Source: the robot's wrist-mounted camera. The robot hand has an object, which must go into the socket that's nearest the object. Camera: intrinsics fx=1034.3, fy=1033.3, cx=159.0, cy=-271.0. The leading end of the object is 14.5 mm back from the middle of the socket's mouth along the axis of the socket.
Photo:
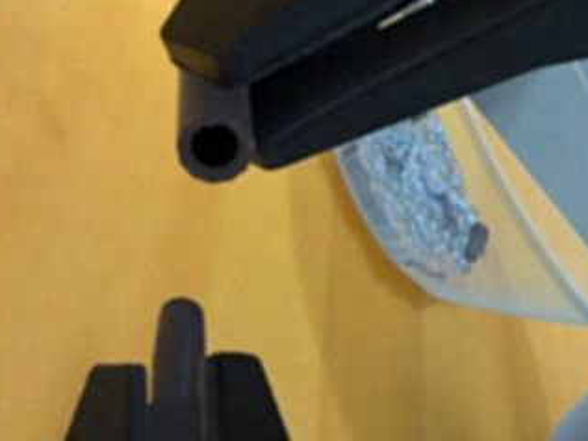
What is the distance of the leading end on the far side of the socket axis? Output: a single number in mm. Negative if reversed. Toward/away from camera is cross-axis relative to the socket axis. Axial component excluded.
8.8

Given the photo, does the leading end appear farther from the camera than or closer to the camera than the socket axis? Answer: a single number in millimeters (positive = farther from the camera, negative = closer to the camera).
8.8

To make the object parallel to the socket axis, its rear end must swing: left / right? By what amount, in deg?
right, 0.6°

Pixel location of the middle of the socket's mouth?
(215, 149)

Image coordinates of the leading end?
(181, 316)

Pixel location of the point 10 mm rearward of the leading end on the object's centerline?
(176, 402)

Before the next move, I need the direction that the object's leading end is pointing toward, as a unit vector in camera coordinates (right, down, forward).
[0.06, -0.20, 0.98]

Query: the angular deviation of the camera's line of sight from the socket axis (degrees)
33.2°

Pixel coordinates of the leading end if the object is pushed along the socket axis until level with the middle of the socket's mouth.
(185, 219)
